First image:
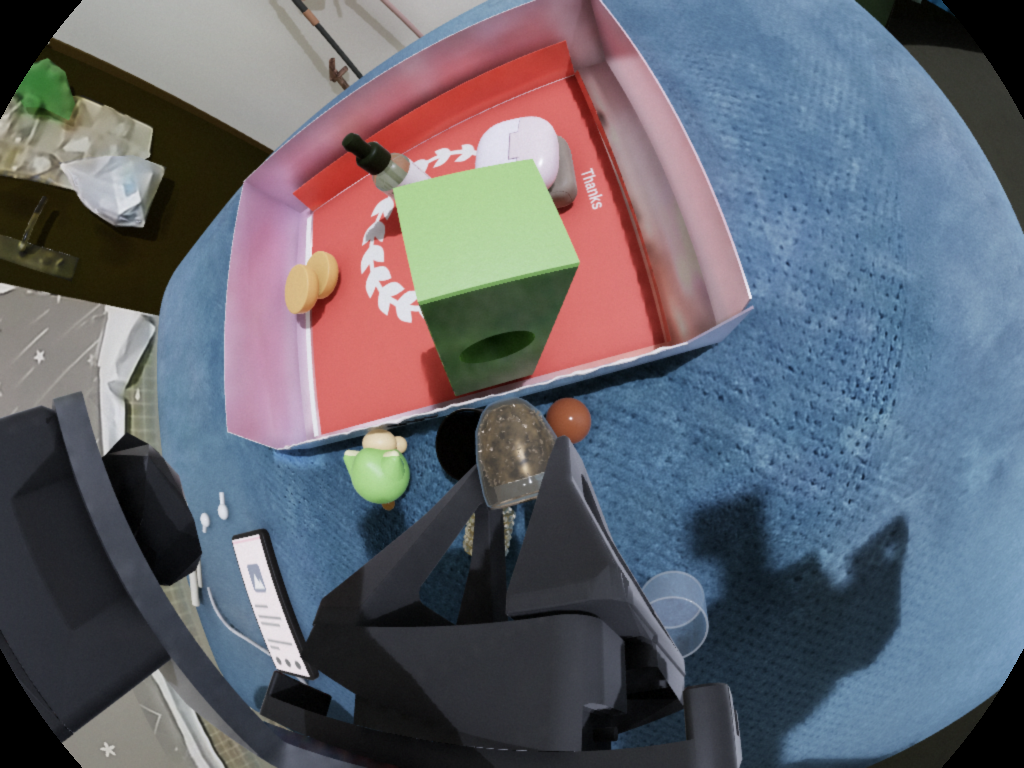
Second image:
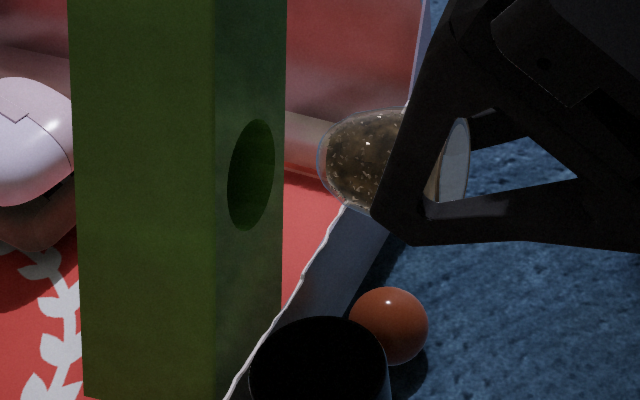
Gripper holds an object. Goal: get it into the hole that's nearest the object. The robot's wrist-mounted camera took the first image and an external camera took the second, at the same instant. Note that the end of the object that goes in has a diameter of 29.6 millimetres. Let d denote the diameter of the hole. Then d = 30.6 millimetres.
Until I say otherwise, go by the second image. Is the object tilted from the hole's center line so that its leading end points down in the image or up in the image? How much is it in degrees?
down, 1 deg
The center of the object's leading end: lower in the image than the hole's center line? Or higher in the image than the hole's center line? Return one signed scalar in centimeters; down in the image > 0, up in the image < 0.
-0.78
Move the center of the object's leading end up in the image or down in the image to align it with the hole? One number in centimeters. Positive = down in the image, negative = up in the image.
0.78
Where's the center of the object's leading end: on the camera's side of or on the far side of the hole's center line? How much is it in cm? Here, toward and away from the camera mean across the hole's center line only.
camera's side, 0.81 cm
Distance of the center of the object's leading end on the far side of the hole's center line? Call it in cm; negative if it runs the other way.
-0.81
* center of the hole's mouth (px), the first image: x=497, y=348
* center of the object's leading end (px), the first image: x=502, y=402
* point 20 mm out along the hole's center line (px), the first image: x=512, y=396
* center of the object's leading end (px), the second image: x=324, y=155
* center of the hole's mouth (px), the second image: x=252, y=175
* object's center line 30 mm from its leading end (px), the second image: x=437, y=169
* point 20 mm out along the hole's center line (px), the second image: x=320, y=185
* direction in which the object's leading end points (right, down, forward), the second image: [-0.93, -0.13, 0.35]
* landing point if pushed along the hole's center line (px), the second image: x=244, y=144
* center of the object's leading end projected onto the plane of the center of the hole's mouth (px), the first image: x=484, y=343
